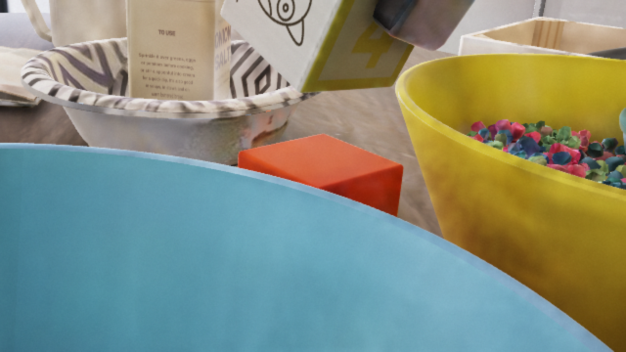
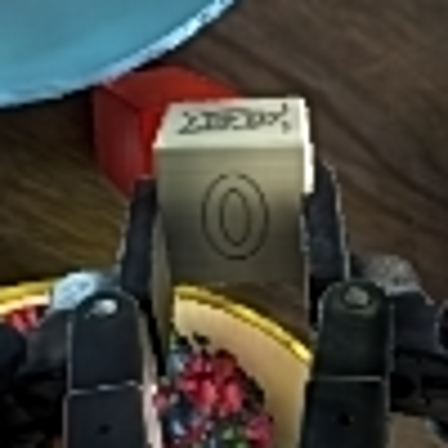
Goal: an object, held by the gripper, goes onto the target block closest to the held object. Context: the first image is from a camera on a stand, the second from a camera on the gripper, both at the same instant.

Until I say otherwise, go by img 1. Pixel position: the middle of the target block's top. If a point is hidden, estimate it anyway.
(321, 157)
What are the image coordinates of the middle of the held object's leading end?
(307, 52)
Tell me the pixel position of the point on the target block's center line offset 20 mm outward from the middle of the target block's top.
(327, 74)
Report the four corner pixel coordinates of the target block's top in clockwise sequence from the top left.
(235, 150), (323, 131), (406, 164), (317, 190)
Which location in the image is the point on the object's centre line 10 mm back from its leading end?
(325, 12)
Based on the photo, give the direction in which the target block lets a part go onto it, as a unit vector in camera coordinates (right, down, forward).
[-0.07, 0.93, 0.37]
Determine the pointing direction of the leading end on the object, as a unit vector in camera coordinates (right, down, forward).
[-0.38, 0.75, 0.53]
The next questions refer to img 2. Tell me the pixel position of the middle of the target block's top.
(199, 161)
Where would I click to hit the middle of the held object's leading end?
(239, 163)
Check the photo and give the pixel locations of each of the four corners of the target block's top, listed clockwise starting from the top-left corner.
(138, 111), (251, 97), (255, 208), (147, 225)
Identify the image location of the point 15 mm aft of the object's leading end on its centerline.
(237, 188)
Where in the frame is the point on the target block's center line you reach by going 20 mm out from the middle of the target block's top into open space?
(226, 181)
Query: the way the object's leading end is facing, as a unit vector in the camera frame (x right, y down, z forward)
[-0.03, -0.39, 0.92]
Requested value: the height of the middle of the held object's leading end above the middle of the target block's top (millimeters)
25.1 mm
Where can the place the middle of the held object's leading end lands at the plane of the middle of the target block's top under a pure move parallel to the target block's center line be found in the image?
(203, 139)
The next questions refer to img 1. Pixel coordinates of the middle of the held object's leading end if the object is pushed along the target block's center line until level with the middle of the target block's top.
(299, 159)
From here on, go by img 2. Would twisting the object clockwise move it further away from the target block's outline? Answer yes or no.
No
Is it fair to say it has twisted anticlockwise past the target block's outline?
Yes
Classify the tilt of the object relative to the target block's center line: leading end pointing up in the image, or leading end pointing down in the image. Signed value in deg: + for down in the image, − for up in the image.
-5.7
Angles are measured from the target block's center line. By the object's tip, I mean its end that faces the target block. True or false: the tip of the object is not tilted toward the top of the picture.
False
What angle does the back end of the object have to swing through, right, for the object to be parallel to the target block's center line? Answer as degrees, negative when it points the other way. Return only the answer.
21.8
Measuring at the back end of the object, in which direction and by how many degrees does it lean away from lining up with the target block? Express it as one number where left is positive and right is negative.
+21.8°
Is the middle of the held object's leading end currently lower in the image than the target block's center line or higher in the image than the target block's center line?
Higher
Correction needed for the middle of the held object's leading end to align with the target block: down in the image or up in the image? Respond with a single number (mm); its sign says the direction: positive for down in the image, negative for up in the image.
5.4
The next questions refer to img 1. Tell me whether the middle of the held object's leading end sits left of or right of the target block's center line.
Left
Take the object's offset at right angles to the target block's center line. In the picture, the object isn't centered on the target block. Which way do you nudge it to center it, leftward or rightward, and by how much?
Rightward, 4.9 mm
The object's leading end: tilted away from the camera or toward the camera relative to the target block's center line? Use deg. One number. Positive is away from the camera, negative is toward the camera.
12.8
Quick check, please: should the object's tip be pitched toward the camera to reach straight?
Yes
